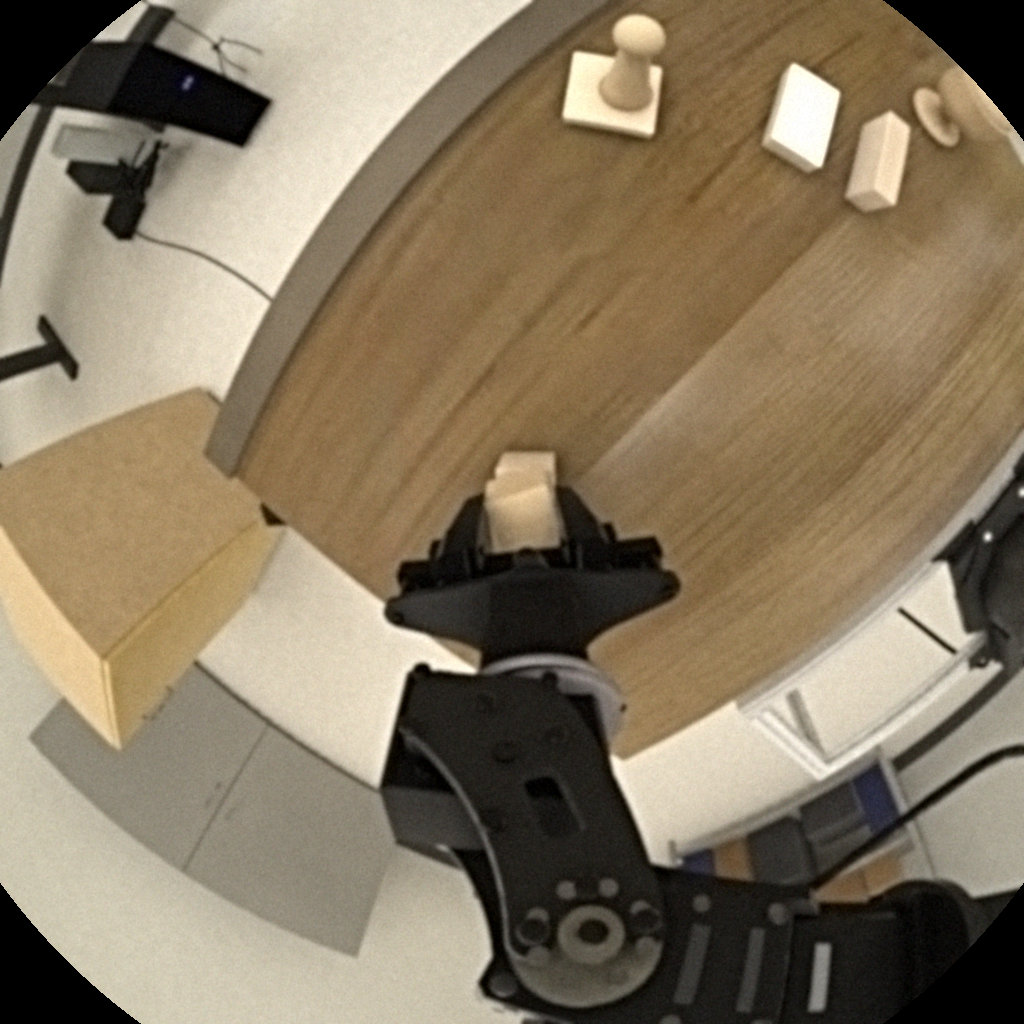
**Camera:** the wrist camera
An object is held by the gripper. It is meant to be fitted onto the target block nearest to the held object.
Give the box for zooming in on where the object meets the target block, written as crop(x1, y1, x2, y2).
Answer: crop(470, 430, 590, 550)
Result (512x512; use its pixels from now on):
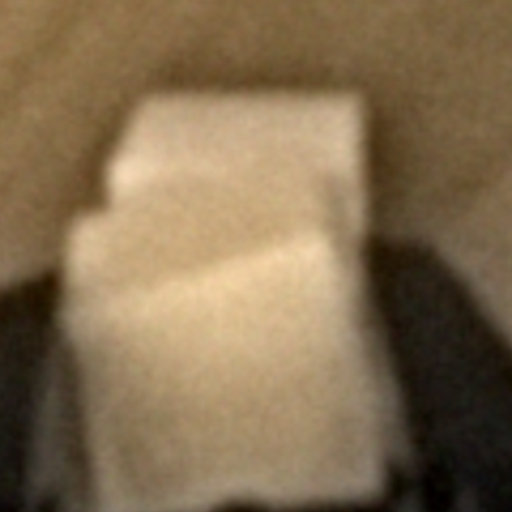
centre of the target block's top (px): x=233, y=280
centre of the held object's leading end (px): x=228, y=291
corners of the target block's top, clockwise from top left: x=108, y=167, x=352, y=168, x=354, y=389, x=122, y=385
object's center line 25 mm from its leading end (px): x=235, y=385
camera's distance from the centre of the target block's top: 21.9 cm
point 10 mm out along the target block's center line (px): x=225, y=315
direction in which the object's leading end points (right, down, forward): [0.00, -0.42, 0.91]
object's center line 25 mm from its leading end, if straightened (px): x=203, y=388
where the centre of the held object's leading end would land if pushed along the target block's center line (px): x=231, y=278
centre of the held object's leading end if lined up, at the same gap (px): x=230, y=293
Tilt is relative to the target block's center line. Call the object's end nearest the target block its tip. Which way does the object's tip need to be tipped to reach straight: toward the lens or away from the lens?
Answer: Toward the lens, by 3°.
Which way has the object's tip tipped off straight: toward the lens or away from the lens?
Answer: Away from the lens, by 3°.
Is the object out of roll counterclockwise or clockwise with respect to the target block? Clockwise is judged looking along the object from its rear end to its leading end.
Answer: counterclockwise
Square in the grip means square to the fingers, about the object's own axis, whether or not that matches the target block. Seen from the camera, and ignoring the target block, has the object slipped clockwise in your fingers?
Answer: No
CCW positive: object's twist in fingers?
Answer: +12°
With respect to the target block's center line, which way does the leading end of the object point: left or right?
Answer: left
